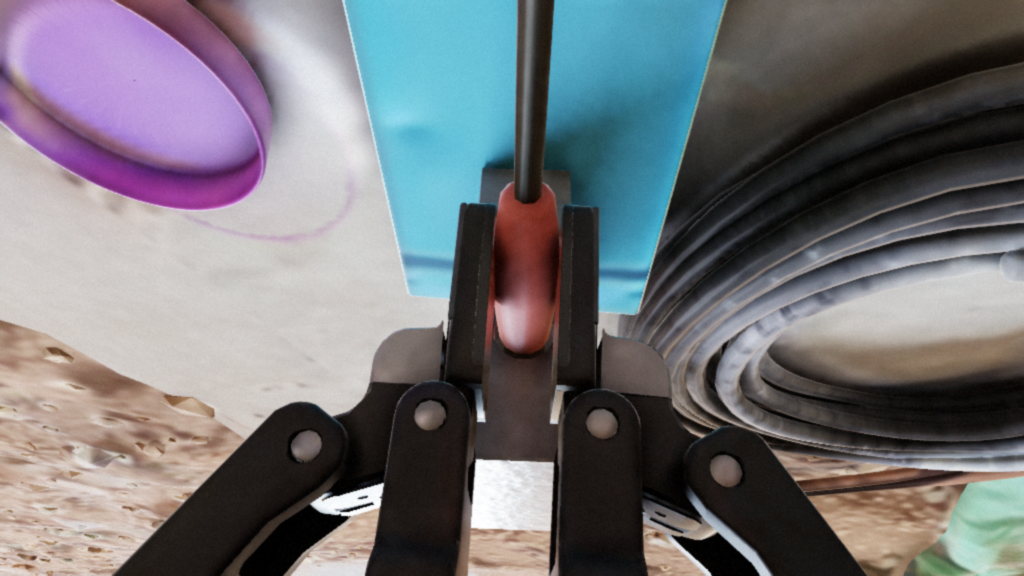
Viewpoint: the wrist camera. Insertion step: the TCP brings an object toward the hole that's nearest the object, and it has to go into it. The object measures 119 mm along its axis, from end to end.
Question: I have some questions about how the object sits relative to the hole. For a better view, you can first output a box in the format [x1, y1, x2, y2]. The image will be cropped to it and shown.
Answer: [420, 200, 620, 400]
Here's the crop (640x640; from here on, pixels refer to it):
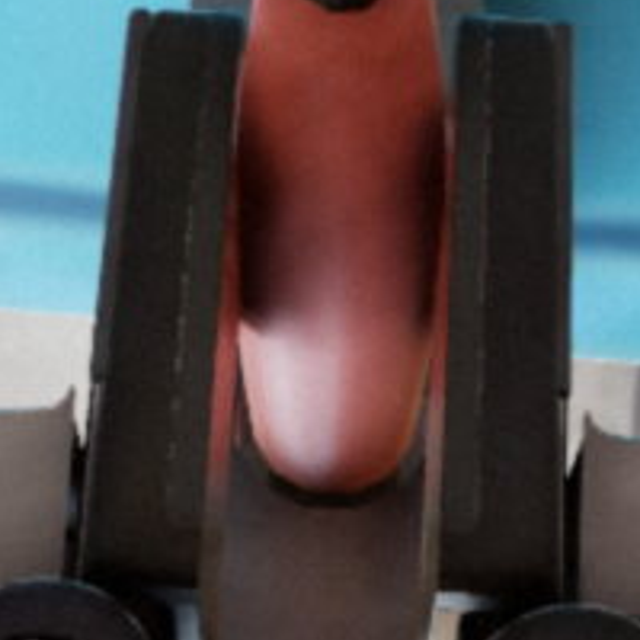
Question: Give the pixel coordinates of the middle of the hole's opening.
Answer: (333, 421)
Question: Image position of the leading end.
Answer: (332, 435)
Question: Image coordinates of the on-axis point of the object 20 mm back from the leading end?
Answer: (338, 287)
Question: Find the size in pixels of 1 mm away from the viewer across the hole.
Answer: 11.4
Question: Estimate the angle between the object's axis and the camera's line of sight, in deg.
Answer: 30
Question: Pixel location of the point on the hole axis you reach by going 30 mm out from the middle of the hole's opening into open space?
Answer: (339, 188)
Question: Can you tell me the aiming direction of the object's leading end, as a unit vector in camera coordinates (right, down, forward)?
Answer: [0.00, 0.56, 0.83]
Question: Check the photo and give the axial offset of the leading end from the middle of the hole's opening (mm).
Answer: 2
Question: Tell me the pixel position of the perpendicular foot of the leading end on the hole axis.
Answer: (333, 407)
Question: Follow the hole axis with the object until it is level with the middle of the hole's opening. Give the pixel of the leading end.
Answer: (332, 448)
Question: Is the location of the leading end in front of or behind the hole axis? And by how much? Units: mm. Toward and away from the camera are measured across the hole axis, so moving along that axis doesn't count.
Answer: 2 mm in front
